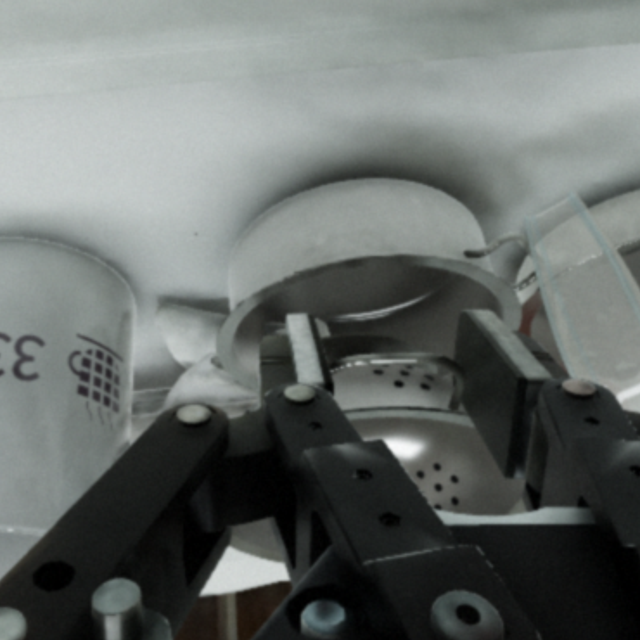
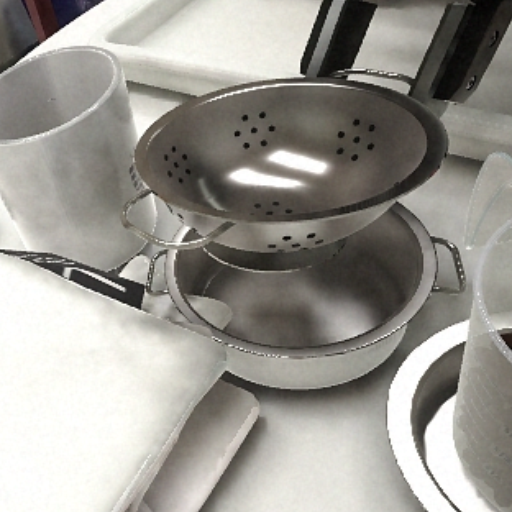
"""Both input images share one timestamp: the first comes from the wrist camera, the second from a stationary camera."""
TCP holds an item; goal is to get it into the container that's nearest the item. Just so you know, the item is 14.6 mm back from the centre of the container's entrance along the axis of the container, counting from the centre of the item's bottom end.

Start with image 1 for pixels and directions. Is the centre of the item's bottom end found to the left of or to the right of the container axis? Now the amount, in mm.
left, 7.2 mm

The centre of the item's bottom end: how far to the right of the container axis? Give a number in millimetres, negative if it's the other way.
-7.2

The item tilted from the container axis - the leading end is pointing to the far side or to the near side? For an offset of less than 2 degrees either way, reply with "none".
far side

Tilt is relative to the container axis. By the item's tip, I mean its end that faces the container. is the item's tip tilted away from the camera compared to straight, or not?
yes
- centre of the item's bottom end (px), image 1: (348, 385)
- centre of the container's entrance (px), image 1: (365, 343)
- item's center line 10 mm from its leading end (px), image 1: (352, 412)
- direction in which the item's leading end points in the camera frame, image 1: [0.00, -0.75, 0.66]
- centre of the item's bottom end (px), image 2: (268, 227)
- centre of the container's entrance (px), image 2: (286, 256)
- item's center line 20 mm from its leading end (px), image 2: (271, 186)
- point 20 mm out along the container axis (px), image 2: (286, 222)
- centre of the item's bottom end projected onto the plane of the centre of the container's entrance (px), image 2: (269, 251)
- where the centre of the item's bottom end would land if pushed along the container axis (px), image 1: (343, 346)
